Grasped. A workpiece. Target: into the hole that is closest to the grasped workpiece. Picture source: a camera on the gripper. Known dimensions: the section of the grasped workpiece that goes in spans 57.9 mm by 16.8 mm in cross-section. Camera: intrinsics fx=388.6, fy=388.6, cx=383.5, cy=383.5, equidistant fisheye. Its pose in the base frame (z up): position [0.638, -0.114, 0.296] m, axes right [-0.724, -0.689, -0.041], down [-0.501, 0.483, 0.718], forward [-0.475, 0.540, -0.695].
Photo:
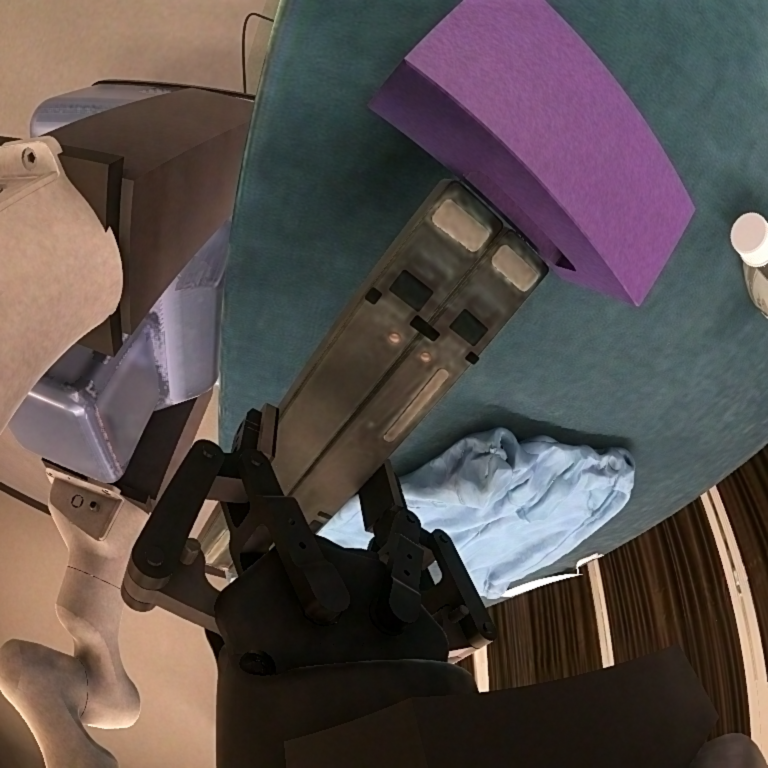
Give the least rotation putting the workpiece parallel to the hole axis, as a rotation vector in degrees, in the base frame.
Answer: [8, 1, -1]

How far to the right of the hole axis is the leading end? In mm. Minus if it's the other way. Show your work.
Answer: Leading end at (501, 222), hole at (523, 223)
Gap along the axis ≈ 3.3 mm
Pushed straight in, it lands at (506, 216)
Its miss has a component of 18.5 px to the left
Scale that way ≈ 2.55 px/mm
Offset = 18.5 / 2.55 = 7.3 mm
Answer: -7.3

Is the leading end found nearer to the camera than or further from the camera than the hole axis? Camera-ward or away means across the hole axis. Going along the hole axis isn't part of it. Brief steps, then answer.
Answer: Leading end at (501, 222), hole at (523, 223)
Gap along the axis ≈ 3.3 mm
Pushed straight in, it lands at (506, 216)
Its miss has a component of 4.8 px further from the camera
Scale that way ≈ 0.76 px/mm
Offset = 4.8 / 0.76 = 6.3 mm
Answer: Further

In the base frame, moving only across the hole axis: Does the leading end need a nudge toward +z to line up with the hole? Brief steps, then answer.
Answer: Move to the right ≈ 7.3 mm, along [-0.87, -0.28, 0.41]
Move further from the camera ≈ -6.3 mm, along [-0.49, 0.35, -0.80]
z: 7.3 × 0.41 + -6.3 × -0.8 = 8.0 mm
Answer: Yes

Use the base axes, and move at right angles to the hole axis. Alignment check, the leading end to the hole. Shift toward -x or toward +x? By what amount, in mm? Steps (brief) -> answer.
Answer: Move to the right ≈ 7.3 mm, along [-0.87, -0.28, 0.41]
Move further from the camera ≈ -6.3 mm, along [-0.49, 0.35, -0.80]
x: 7.3 × -0.87 + -6.3 × -0.49 = -3.3 mm
Answer: -x, 3.3 mm

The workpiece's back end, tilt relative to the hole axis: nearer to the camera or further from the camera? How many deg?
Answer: Further, 8°

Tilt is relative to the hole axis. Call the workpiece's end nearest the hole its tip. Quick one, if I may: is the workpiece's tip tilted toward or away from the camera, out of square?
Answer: Toward

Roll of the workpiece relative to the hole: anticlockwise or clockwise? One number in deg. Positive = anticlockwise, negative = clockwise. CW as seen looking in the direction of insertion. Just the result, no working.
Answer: 0

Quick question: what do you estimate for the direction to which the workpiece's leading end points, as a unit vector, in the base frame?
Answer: [0.10, -0.95, -0.30]

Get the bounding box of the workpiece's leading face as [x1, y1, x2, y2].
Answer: [444, 176, 552, 268]

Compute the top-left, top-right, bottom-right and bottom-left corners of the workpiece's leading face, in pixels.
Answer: (444, 176), (456, 177), (552, 268), (535, 259)

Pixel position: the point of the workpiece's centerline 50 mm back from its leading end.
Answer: (425, 315)

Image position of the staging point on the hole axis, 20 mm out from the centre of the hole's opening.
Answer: (495, 262)

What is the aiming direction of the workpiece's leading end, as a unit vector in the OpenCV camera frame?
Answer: [0.60, -0.72, -0.35]

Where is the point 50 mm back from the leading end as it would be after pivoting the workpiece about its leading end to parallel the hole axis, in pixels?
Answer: (429, 320)

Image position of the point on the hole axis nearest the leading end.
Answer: (519, 229)
